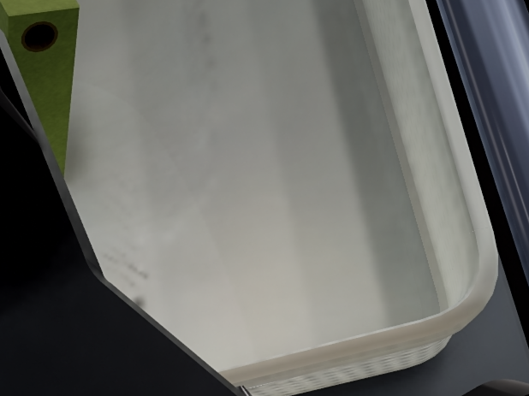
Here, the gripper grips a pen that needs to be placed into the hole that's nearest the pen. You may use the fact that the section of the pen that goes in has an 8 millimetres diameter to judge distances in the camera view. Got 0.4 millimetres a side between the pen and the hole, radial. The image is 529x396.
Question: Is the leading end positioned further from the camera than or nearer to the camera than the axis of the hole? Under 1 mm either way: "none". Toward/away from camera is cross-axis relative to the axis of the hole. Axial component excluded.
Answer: Nearer
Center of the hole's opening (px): (39, 37)
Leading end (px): (236, 383)
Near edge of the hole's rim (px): (33, 26)
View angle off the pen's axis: 73 deg
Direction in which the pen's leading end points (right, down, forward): [-0.46, -0.81, 0.35]
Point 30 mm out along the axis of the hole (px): (81, 111)
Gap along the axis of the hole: 120.3 mm
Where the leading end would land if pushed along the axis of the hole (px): (38, 31)
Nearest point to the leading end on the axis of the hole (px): (236, 385)
